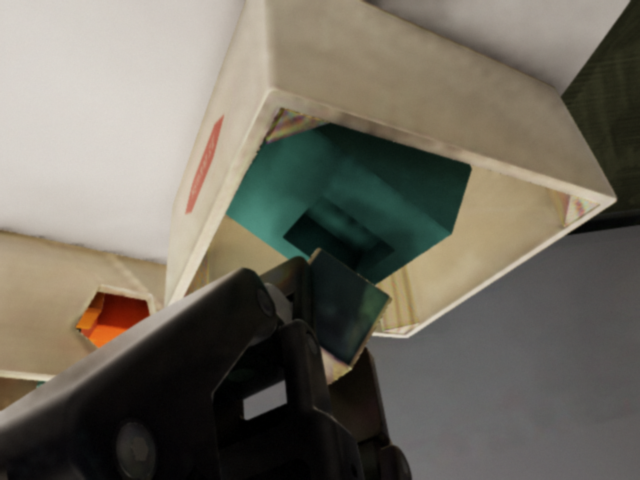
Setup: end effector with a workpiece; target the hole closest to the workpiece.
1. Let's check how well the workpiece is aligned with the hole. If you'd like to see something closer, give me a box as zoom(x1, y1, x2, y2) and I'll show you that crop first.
zoom(210, 130, 500, 420)
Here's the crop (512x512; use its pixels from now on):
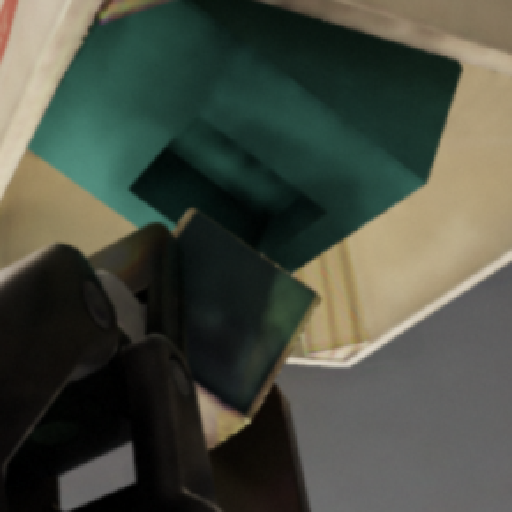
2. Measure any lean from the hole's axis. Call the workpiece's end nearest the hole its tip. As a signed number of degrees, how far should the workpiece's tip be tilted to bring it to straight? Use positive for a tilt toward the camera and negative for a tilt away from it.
-8°
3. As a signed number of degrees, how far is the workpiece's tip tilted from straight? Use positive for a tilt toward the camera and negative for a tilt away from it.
+8°
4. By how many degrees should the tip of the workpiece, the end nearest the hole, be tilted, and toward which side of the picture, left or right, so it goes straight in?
7° to the left
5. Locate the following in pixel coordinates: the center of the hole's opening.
[221, 200]
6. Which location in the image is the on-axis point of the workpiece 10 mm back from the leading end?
[209, 317]
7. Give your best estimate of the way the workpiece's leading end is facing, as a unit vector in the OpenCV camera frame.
[0.52, -0.69, 0.50]
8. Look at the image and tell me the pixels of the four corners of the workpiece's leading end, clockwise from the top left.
[191, 204], [325, 295], [273, 342], [160, 263]
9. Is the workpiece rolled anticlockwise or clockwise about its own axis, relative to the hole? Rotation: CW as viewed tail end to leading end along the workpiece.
anticlockwise
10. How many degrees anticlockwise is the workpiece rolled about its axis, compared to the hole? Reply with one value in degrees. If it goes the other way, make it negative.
11
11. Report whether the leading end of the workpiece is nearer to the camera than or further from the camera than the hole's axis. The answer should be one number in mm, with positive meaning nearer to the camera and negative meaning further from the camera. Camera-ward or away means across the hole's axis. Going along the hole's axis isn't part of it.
-1.7
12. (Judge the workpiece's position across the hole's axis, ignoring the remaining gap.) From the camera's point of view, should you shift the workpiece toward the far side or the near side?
The near side
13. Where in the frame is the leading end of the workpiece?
[235, 278]
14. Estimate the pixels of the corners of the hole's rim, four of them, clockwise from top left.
[195, 112], [328, 212], [243, 273], [127, 189]
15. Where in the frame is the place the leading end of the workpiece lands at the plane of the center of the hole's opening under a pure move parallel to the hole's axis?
[260, 225]
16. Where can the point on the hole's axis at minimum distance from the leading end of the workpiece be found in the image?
[194, 251]
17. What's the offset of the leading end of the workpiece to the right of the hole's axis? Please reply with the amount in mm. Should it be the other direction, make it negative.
9.5
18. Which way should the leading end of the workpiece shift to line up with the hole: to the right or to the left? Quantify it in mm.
9.5 mm left
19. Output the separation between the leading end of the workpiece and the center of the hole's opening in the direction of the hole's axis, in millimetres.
14.7
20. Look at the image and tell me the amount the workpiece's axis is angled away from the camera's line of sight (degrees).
63
